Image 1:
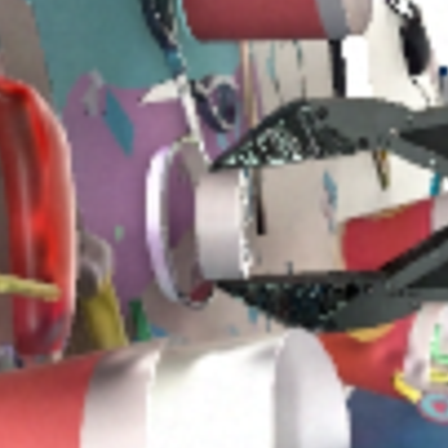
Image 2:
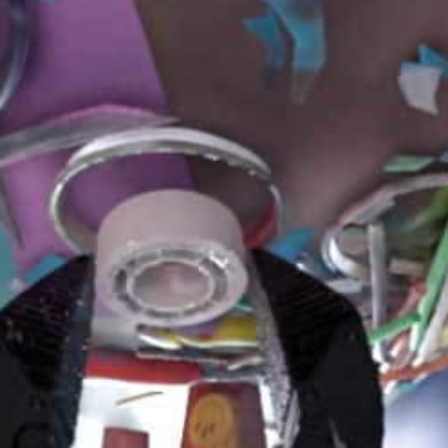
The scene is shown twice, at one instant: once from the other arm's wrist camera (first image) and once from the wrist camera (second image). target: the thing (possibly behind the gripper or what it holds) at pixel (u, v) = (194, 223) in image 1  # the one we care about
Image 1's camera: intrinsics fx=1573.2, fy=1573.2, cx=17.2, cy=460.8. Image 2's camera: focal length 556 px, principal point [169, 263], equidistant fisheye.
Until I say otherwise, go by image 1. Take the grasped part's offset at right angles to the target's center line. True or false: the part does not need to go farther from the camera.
False
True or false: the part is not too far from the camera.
True
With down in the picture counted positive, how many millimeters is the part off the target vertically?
1.8 mm
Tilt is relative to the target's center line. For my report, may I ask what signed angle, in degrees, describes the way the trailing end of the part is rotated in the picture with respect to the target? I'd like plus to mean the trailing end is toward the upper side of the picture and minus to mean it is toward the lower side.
-1.7°
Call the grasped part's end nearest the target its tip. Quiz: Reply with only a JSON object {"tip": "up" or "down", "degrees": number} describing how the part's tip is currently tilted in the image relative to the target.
{"tip": "up", "degrees": 1.7}
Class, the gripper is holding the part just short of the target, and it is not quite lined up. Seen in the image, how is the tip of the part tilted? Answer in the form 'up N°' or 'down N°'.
up 1.7°
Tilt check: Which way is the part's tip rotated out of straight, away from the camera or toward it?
The tip is rotated 11.0° toward the camera.
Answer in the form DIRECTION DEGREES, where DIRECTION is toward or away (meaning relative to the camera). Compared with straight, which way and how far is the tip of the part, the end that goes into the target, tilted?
toward 11.0
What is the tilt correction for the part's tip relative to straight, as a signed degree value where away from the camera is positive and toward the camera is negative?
+11.0°
